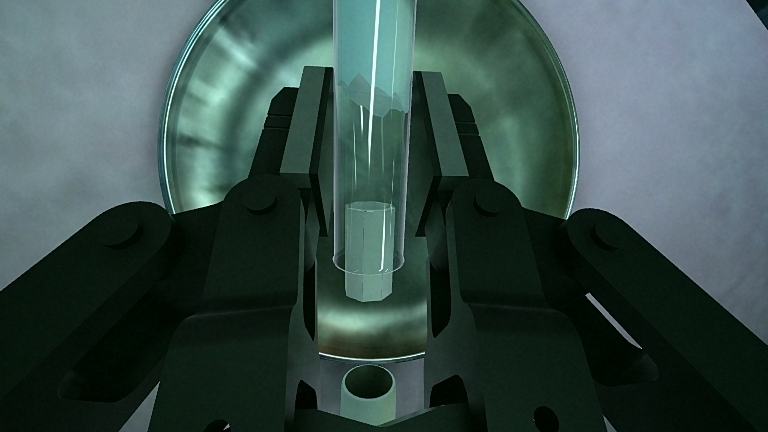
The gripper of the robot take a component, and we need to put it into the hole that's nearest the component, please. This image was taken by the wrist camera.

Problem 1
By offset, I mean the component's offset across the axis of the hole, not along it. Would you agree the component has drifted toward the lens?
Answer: Yes

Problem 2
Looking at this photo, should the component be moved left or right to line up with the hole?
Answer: It should be moved right.

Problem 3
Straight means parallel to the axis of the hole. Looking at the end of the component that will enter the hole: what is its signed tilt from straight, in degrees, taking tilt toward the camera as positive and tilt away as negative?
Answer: -3.9°

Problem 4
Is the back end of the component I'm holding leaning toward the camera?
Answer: Yes.
